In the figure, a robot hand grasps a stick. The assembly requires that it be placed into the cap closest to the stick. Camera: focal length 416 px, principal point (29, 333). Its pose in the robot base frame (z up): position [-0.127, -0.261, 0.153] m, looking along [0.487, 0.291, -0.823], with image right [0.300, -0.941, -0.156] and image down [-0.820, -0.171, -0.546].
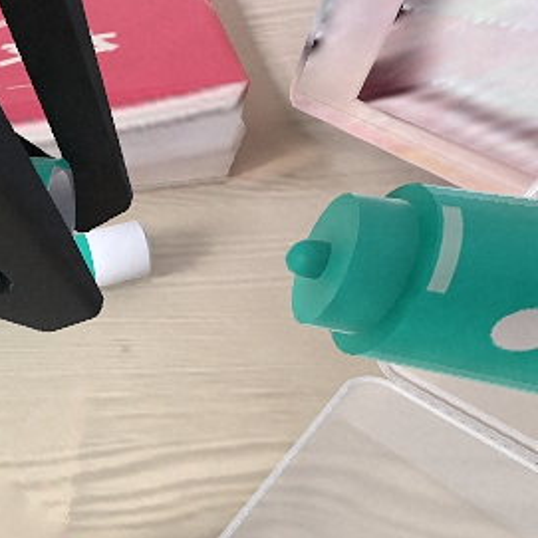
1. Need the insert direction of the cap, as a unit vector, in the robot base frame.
[0.00, 1.00, -0.02]

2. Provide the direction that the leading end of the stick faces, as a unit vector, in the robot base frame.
[0.02, 1.00, 0.08]

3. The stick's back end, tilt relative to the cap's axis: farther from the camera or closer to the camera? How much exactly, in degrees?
farther, 3 degrees

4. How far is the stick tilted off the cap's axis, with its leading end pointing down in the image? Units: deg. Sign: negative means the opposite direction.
-4

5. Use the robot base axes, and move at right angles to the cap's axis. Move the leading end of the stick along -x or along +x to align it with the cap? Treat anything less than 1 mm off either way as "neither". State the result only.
+x

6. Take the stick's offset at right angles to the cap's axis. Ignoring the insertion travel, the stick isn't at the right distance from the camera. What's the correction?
Move it farther from the camera.

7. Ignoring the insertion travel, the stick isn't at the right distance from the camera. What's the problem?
It's too close to the camera.
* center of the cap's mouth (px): (58, 231)
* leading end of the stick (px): (286, 255)
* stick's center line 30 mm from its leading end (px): (524, 294)
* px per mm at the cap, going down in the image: 5.5
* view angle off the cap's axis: 74 degrees
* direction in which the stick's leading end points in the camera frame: [-0.95, -0.23, 0.23]
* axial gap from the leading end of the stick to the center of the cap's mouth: 37.4 mm
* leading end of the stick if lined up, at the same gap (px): (283, 252)
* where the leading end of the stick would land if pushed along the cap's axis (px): (54, 233)
